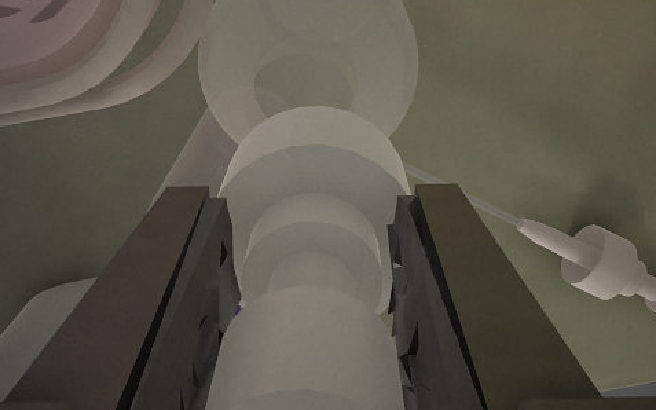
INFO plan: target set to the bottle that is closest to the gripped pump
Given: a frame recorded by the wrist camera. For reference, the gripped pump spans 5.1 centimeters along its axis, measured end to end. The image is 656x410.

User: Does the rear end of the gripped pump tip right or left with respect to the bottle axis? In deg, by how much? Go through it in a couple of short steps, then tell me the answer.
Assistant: Leading end at (316, 192)
30 mm back along its center line: (307, 323)
If it were straight, that would be at (303, 321)
The difference has a component of 4.0 px right
At about 10.16 px/mm, that's 4.0 / 10.16 = 0.4 mm
Its rear end leans asin(0.4 / 30) = 1° that way, so its leading end points left
Final answer: right, 1°
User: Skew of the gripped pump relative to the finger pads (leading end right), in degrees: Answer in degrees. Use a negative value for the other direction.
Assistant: 1
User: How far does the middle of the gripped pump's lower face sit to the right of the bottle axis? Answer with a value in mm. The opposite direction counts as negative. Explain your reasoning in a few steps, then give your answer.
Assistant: Leading end at (316, 192), bottle at (304, 86)
Gap along the axis ≈ 40.2 mm
Pushed straight on, it lands at (325, 102)
Its miss has a component of 23.1 px right
Scale that way ≈ 5.26 px/mm
Offset = 23.1 / 5.26 = 4.4 mm
Final answer: 4.4
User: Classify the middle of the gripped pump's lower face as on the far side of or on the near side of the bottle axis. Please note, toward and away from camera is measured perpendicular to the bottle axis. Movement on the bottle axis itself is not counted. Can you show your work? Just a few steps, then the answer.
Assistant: Leading end at (316, 192), bottle at (304, 86)
Gap along the axis ≈ 40.2 mm
Pushed straight on, it lands at (325, 102)
Its miss has a component of 13.6 px to the far side
Scale that way ≈ 5.07 px/mm
Offset = 13.6 / 5.07 = 2.7 mm
Final answer: far side
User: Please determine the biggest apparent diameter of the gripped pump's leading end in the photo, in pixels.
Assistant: 181 px
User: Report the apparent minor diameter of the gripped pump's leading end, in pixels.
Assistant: 163 px
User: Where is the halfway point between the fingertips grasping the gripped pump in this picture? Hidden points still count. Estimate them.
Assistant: (312, 257)
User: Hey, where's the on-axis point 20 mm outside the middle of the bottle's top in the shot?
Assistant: (297, 120)
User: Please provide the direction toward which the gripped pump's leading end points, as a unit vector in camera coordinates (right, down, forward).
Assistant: [0.03, -0.43, 0.90]
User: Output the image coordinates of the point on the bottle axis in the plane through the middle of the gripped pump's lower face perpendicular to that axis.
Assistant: (287, 169)
